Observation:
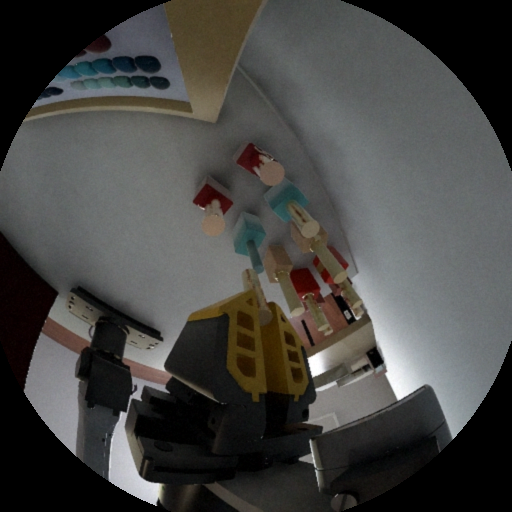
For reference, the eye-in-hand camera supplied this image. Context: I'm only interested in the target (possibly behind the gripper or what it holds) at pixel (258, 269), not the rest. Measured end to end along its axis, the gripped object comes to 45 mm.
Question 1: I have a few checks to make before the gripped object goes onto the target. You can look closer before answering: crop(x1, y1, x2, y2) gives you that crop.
crop(210, 210, 310, 310)
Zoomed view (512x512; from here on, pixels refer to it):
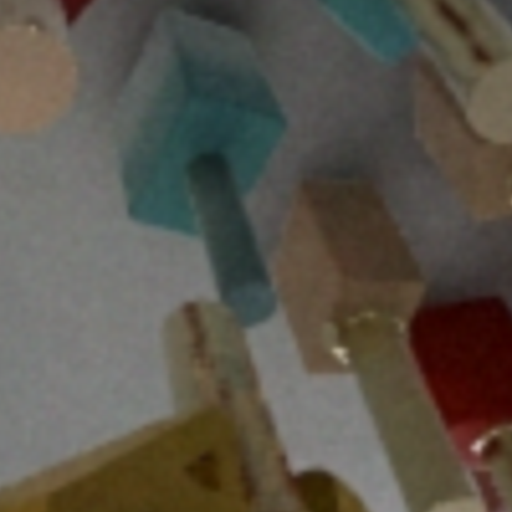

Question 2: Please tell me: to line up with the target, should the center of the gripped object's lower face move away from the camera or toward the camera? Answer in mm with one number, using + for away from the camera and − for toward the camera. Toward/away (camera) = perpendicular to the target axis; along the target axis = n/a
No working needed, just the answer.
2.6

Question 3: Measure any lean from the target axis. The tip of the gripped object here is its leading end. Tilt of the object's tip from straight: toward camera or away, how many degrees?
Away, 8°

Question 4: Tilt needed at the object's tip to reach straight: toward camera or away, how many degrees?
Toward, 8°

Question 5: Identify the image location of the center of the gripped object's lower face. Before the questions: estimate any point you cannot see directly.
[200, 334]

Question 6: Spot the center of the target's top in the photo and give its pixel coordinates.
[250, 305]

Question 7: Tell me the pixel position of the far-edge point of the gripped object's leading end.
[210, 364]

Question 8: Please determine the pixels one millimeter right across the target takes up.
6.3

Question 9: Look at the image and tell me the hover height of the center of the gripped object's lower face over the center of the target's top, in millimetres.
5.6 mm

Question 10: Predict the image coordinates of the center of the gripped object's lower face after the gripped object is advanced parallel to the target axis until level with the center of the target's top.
[194, 309]

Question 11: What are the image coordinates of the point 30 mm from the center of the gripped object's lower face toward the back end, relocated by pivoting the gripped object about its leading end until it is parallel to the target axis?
[241, 491]
